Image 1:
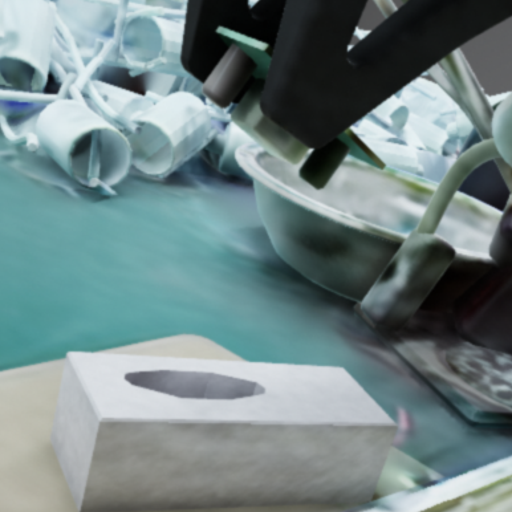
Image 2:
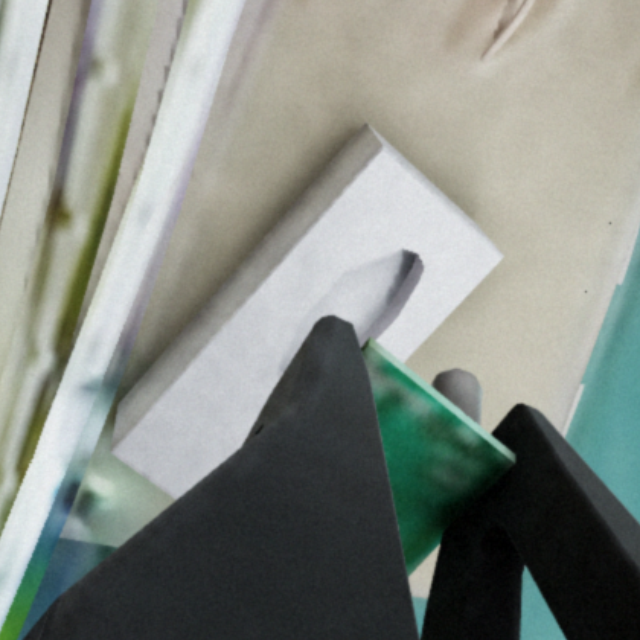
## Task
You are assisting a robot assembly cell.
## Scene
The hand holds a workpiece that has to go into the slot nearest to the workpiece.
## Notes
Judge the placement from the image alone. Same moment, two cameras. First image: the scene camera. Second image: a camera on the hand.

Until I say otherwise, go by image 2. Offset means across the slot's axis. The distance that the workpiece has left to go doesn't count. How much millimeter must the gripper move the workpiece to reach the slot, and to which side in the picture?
1 mm to the right
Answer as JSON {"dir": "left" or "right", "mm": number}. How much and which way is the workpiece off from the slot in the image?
{"dir": "left", "mm": 1}
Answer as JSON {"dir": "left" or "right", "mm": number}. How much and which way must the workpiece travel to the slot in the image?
{"dir": "right", "mm": 1}
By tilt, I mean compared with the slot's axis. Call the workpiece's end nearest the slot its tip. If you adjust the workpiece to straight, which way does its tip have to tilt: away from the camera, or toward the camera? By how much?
Away from the camera, 21 degrees
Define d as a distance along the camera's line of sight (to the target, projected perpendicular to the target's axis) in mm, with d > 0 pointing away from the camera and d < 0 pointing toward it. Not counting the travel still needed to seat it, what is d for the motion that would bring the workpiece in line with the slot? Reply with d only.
6
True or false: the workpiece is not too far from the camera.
True
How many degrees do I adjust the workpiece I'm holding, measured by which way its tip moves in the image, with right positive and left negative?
-17°
